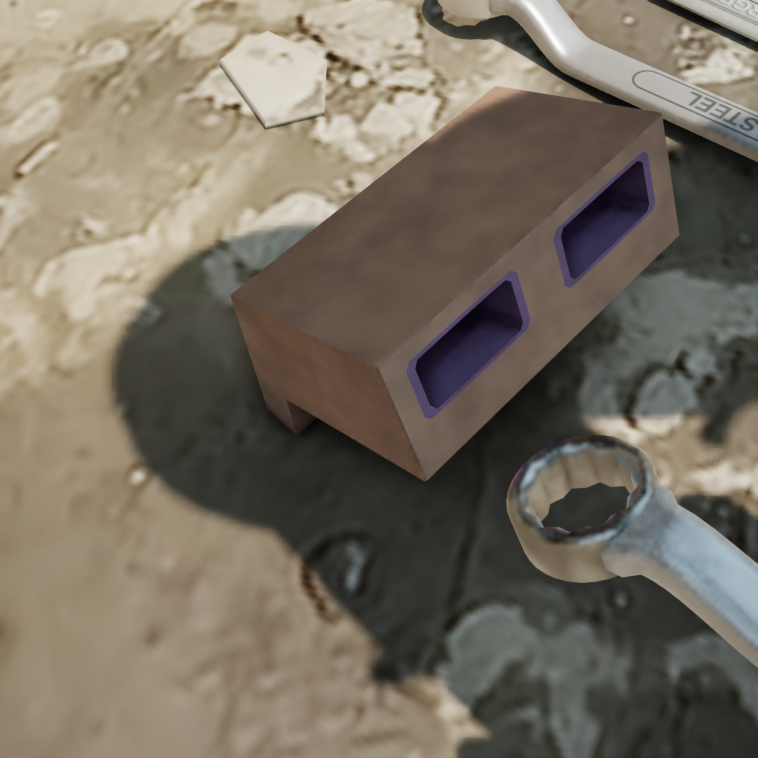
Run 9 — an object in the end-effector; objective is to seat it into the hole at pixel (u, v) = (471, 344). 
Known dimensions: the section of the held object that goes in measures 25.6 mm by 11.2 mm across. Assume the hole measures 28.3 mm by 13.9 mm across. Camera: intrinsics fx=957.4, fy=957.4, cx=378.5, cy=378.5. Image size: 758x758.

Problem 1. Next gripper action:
Tilt the object's tail end 3° down in the image and 4° farther from the camera, pivoting on its leading end. Shift the object 19 mm up in the image. Then push it straight in.

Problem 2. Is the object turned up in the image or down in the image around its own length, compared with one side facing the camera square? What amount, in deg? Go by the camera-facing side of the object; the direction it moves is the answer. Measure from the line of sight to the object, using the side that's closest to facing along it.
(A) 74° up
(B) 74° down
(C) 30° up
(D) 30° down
C
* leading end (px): (530, 480)
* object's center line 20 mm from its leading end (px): (619, 522)
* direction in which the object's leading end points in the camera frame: [-0.63, -0.26, 0.73]
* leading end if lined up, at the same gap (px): (575, 389)
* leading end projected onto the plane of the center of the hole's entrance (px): (430, 427)
